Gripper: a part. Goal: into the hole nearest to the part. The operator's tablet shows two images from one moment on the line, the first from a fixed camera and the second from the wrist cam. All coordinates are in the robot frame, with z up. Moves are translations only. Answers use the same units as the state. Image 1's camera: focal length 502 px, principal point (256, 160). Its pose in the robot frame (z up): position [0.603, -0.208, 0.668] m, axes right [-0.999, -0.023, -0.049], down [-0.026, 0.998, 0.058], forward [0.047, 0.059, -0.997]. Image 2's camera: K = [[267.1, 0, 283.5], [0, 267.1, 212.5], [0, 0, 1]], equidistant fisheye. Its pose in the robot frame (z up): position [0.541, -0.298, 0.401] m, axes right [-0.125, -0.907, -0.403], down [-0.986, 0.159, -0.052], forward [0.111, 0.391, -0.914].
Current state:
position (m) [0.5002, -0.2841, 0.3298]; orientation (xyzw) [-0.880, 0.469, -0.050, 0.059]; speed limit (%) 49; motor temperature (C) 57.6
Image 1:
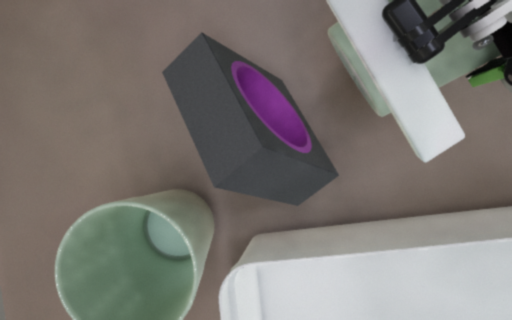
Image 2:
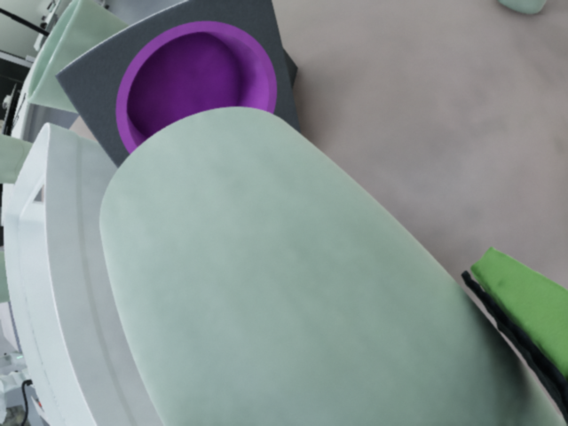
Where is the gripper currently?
[0.5002, -0.2841, 0.3298]
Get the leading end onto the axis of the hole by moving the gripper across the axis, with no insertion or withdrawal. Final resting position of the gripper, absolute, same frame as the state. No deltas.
[0.5106, -0.2997, 0.3221]
